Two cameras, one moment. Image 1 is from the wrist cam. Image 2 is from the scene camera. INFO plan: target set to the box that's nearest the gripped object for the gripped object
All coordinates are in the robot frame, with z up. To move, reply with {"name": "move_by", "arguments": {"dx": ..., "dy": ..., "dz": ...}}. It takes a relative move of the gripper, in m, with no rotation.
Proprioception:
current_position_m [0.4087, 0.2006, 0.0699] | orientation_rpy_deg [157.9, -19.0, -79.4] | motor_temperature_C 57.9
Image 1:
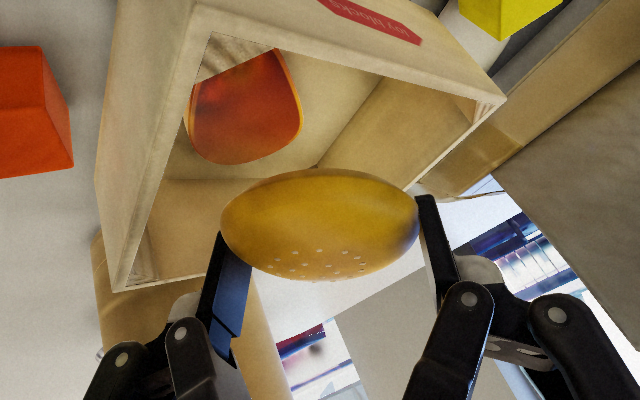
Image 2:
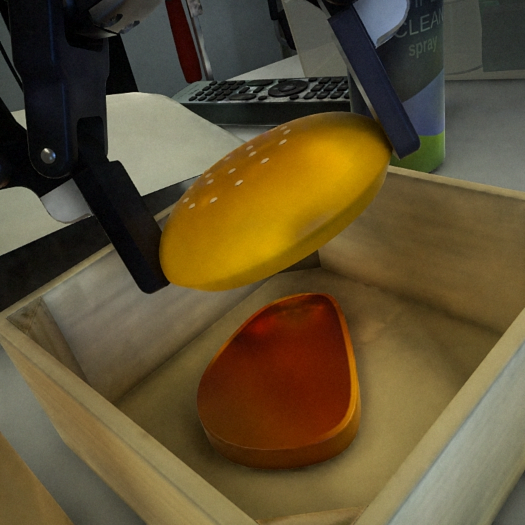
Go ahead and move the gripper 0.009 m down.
{"name": "move_by", "arguments": {"dx": 0.0000, "dy": 0.0000, "dz": -0.0090}}
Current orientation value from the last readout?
[157.9, -19.0, -79.4]
